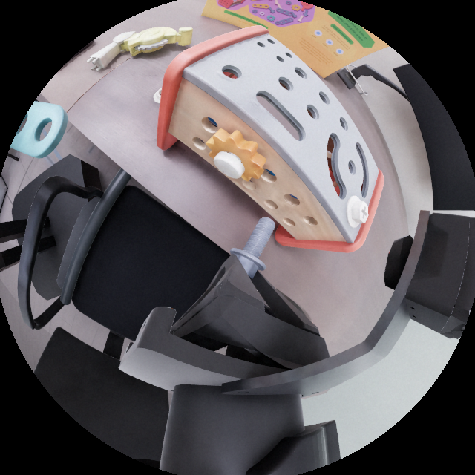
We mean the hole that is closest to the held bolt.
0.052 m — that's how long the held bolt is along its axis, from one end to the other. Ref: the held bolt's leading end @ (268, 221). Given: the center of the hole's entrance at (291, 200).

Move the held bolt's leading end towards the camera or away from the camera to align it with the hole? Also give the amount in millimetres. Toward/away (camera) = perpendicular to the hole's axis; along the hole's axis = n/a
Away, 2.7 mm

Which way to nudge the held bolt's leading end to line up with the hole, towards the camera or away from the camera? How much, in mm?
Away, 2.7 mm

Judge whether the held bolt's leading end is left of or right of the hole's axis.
Left

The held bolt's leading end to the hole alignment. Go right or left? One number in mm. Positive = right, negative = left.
9.9
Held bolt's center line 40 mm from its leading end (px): (248, 260)
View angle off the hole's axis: 56.9°
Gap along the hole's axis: 33.8 mm
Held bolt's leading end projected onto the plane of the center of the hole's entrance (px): (283, 194)
